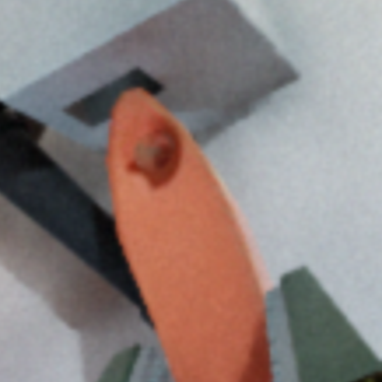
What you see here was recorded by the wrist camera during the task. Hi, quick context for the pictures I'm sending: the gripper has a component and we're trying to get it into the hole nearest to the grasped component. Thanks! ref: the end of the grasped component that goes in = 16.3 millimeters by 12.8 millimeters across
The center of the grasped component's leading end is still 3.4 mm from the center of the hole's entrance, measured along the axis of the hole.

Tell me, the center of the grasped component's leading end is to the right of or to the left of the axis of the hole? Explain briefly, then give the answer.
Leading end at (139, 106), hole at (114, 98)
Gap along the axis ≈ 3.4 mm
Pushed straight in, it lands at (133, 91)
Its miss has a component of 20.8 px right
Scale that way ≈ 5.12 px/mm
Offset = 20.8 / 5.12 = 4.1 mm
=> Right

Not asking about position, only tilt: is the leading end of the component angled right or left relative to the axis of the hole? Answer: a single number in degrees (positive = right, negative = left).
2

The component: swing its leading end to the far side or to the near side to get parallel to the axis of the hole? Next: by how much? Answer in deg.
13° to the near side
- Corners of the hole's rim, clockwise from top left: (59, 109), (138, 66), (166, 88), (92, 128)
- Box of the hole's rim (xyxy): [59, 66, 166, 128]
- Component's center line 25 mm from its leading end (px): (175, 216)
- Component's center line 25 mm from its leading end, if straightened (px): (185, 227)
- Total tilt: 13°
